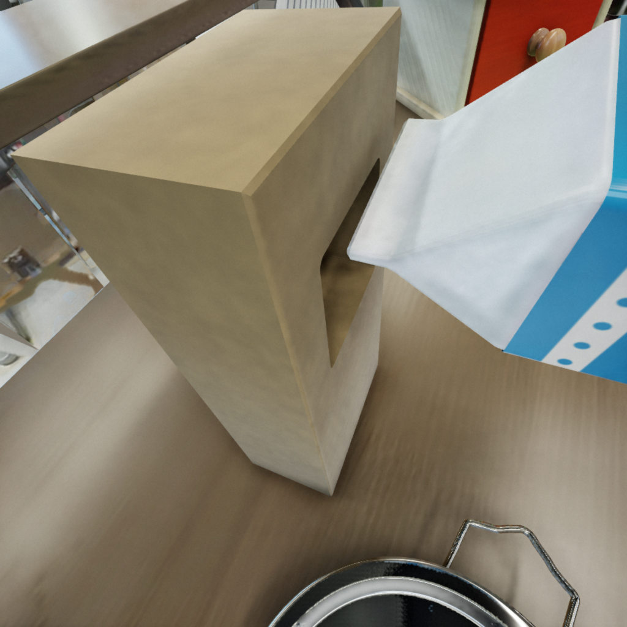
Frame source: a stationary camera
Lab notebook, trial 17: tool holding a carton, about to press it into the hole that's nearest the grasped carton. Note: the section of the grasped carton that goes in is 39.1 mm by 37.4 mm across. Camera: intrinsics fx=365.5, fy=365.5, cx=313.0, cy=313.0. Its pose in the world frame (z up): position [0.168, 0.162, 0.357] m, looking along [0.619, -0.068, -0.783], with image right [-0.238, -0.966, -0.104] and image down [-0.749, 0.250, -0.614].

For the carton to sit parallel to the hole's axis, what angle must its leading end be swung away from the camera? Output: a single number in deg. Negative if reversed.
0

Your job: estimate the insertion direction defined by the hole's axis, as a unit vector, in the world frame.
[0.59, 0.80, 0.00]

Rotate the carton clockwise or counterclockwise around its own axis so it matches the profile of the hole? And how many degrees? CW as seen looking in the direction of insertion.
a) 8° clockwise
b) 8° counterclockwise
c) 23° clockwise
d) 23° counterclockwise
a

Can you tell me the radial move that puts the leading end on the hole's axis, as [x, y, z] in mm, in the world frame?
[0.1, -0.1, -25.1]

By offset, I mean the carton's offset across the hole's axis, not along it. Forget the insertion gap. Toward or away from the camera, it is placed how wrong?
Too much toward the camera

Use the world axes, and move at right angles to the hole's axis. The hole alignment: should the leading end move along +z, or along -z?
-z

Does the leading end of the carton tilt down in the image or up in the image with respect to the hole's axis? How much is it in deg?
0°

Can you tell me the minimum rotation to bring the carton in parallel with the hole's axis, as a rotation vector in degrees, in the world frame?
[0, 0, 0]

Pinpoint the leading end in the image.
(377, 181)

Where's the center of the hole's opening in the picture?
(354, 267)

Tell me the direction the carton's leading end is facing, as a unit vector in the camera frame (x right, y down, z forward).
[-0.92, -0.25, 0.31]

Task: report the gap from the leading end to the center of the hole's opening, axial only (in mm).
5.2 mm

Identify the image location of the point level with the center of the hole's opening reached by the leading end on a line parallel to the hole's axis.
(352, 178)
